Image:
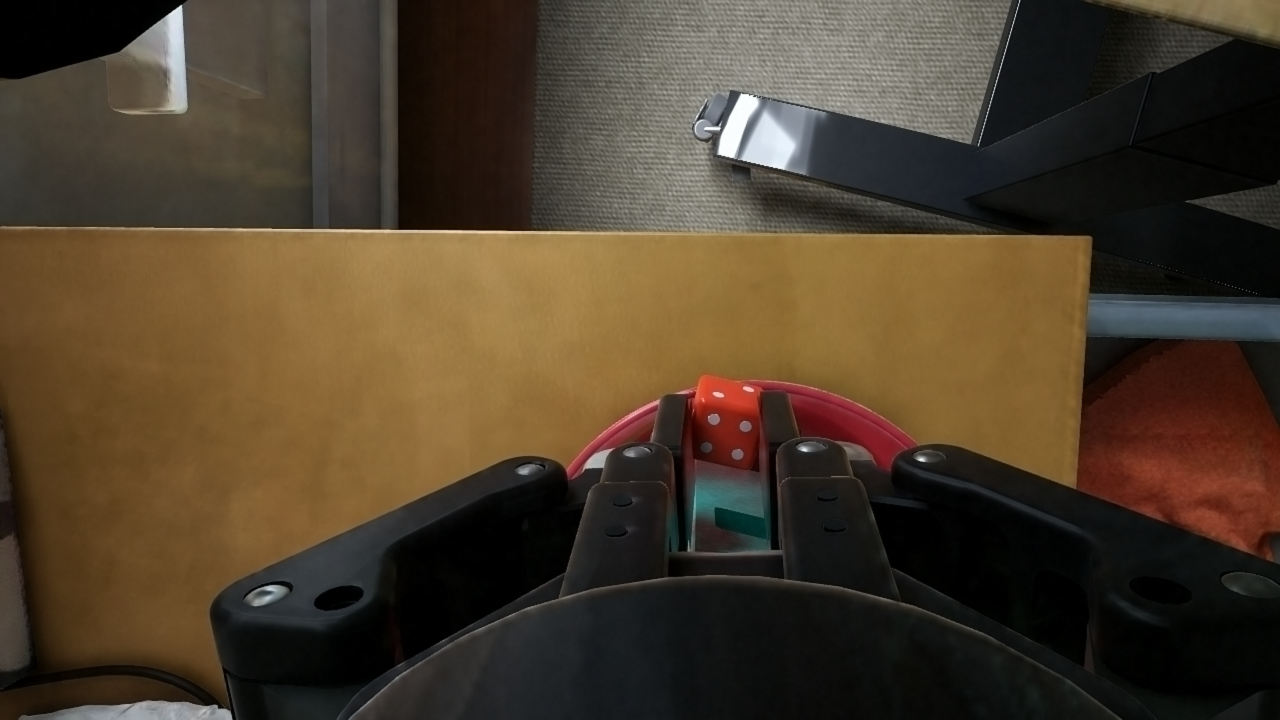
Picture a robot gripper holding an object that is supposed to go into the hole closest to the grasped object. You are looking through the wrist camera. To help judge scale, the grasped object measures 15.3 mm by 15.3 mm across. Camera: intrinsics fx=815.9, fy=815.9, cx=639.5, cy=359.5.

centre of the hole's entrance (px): [750, 524]
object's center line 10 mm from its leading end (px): [728, 412]
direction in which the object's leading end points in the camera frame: [-0.20, 0.91, 0.37]
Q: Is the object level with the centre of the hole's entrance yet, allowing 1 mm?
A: no
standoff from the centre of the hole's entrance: 16 mm
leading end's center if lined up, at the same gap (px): [766, 460]
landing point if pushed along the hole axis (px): [701, 515]
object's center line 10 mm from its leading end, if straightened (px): [727, 409]
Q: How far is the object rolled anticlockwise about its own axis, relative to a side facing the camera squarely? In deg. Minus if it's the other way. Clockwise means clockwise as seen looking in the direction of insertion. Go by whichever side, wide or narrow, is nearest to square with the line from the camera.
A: 7.2
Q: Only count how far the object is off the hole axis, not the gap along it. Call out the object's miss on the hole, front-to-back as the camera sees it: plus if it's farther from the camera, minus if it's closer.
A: -3 mm
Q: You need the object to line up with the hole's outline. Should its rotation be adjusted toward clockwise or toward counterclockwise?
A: It should be adjusted toward clockwise.
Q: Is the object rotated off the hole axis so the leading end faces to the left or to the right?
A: left
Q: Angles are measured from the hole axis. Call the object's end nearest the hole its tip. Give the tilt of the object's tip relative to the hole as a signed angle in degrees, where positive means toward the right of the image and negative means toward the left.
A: -2.2°
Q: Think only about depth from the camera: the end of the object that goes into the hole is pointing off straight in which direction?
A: Away from the camera
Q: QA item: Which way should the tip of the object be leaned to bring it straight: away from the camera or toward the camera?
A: The tip should be leaned 15.3° toward the camera.
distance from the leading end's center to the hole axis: 12 mm
